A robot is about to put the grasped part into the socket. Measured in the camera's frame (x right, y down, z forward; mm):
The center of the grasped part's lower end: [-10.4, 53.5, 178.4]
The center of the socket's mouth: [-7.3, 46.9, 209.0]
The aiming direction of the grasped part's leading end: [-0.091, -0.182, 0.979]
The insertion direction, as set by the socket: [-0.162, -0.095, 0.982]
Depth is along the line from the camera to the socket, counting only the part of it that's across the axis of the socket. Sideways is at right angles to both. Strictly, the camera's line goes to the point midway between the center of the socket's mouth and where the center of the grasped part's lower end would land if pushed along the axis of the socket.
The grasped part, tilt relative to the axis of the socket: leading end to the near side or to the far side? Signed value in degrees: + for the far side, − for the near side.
-4
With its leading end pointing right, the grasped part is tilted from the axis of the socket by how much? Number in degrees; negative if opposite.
+5
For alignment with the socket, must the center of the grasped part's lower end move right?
yes
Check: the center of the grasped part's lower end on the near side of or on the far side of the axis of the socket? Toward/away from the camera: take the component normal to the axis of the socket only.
far side
